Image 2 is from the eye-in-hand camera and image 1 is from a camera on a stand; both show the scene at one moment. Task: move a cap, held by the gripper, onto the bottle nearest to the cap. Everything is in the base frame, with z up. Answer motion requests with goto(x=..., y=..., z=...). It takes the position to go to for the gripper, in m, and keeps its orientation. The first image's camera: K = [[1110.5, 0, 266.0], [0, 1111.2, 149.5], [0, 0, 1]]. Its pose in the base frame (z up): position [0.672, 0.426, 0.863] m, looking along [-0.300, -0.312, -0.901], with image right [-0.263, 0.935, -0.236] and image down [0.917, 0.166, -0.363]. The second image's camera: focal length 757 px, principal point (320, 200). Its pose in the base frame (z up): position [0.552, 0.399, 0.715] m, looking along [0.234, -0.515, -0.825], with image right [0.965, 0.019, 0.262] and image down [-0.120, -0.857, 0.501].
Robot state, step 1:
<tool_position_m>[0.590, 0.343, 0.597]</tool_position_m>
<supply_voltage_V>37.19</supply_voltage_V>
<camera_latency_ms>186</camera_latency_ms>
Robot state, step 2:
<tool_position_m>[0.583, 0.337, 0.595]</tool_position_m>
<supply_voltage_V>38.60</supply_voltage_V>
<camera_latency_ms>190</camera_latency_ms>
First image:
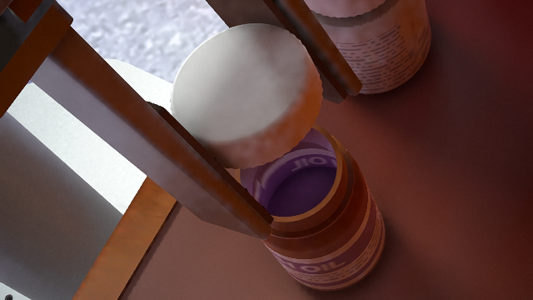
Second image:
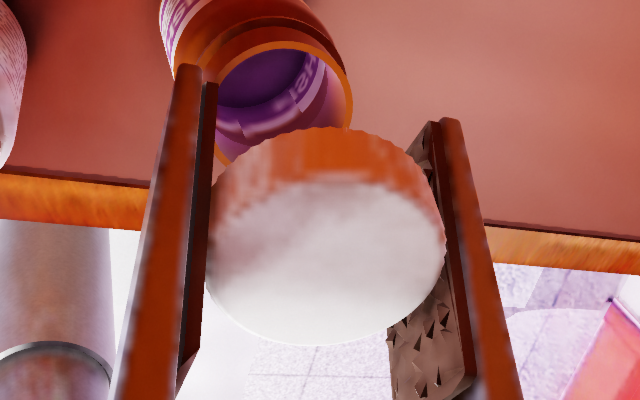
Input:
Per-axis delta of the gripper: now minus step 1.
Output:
[-0.007, -0.006, -0.002]

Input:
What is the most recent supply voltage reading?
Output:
38.60 V
